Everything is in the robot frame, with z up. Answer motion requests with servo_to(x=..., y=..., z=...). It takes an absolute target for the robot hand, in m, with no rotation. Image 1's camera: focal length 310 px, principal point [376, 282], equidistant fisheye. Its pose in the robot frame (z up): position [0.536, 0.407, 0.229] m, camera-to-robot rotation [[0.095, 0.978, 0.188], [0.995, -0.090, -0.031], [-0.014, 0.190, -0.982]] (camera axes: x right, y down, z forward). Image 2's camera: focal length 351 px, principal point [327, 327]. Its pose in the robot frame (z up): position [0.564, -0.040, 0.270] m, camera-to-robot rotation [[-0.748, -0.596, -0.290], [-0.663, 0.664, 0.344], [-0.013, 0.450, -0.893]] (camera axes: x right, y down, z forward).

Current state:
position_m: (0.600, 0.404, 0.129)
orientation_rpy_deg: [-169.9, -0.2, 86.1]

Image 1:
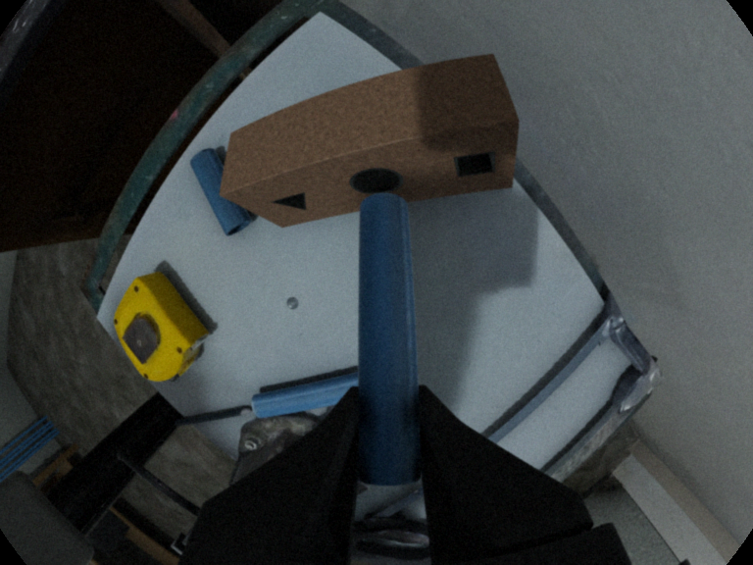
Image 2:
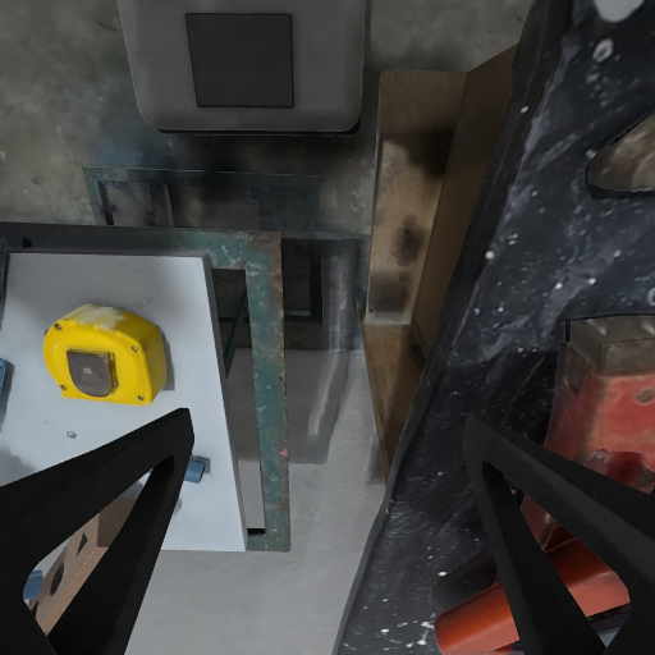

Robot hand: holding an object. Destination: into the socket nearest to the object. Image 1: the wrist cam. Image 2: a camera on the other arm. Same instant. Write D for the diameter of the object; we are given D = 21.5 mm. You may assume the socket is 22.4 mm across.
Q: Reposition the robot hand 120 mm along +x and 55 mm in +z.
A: servo_to(x=0.720, y=0.404, z=0.184)

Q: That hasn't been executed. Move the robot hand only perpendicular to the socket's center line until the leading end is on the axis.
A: servo_to(x=0.601, y=0.401, z=0.127)
